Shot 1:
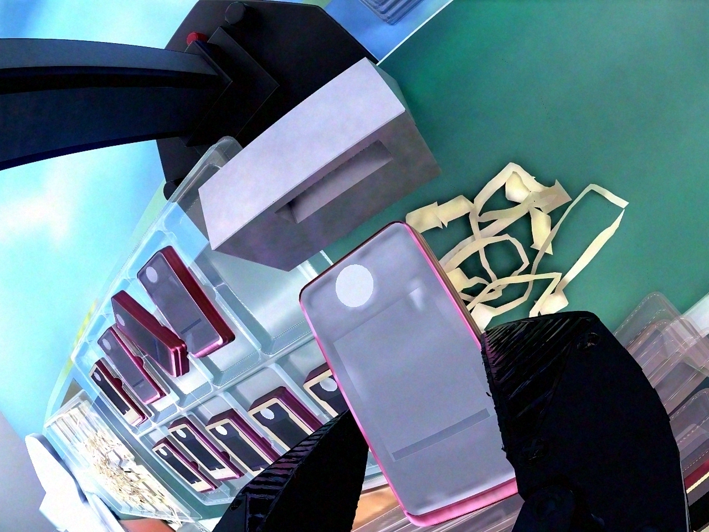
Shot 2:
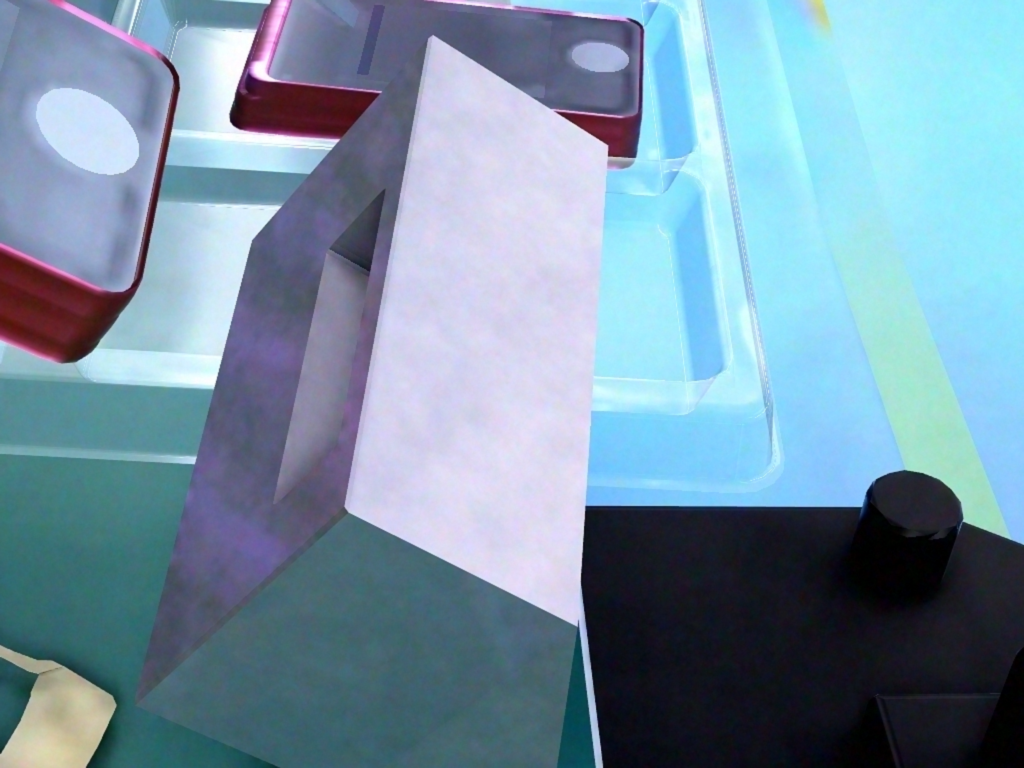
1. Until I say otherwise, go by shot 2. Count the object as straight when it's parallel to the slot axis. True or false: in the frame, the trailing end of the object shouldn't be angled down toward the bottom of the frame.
True
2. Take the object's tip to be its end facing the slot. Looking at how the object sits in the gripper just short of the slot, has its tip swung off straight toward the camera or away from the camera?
Its tip has swung 2° away from the camera.
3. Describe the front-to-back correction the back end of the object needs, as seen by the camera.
Leaning away from the camera
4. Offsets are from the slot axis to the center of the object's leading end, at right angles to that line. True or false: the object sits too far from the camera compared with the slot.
True
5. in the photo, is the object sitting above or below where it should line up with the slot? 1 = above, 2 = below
1
